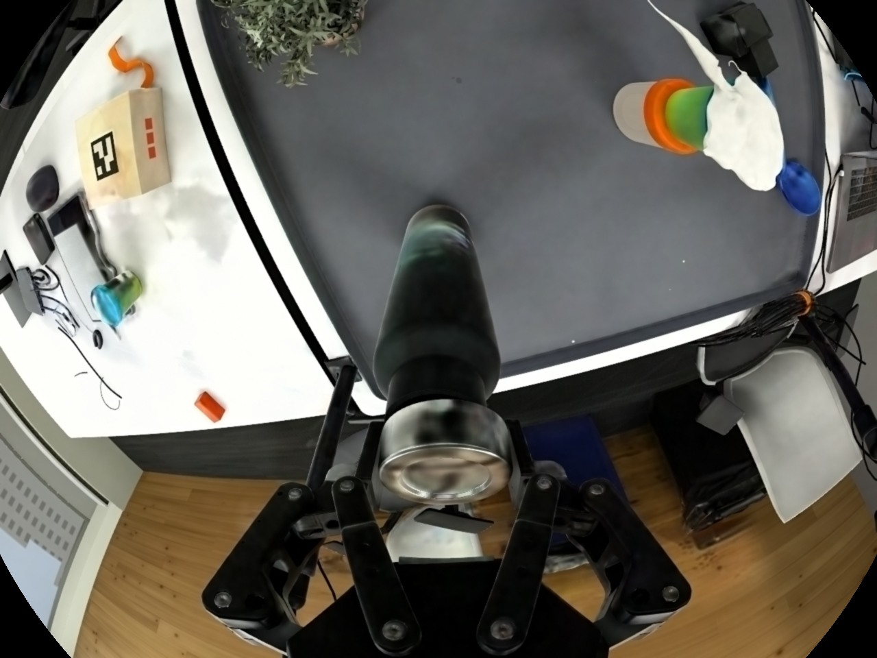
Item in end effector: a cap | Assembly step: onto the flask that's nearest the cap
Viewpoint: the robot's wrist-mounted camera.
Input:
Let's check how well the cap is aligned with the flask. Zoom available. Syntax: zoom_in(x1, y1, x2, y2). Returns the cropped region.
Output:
zoom_in(350, 320, 570, 540)
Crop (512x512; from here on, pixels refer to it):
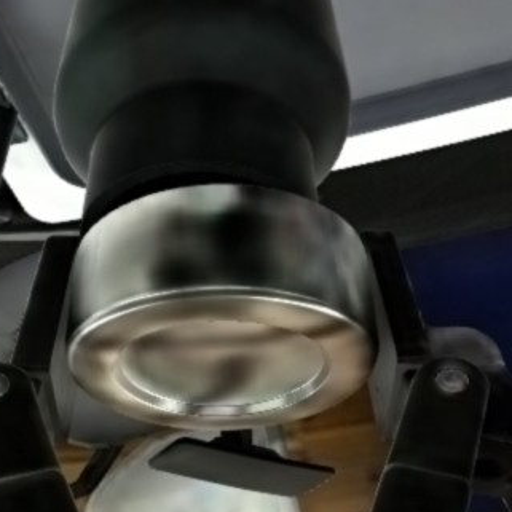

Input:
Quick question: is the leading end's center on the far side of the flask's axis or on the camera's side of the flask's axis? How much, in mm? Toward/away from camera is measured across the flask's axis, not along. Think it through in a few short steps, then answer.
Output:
Leading end at [220, 274], flask at [200, 246]
Gap along the axis ≈ 7.0 mm
Pushed straight on, it lands at [220, 247]
Its miss has a component of 1.0 px away from the camera
Scale that way ≈ 3.07 px/mm
Offset = 1.0 / 3.07 = 0.3 mm
=> Far side, 0.3 mm

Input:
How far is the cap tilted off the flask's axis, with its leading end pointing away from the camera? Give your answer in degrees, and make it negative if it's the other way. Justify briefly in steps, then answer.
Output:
If it were straight, the cap would be seen about 54° from end-on
It's seen about 56° from end-on
Its rear end leans 56 - 54 = 2° away from the camera, so its leading end points towards the camera
=> -2

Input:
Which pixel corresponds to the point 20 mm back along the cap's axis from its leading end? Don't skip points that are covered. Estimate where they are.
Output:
[221, 365]

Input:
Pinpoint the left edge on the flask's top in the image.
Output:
[79, 244]

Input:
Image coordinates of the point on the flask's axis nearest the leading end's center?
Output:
[200, 273]
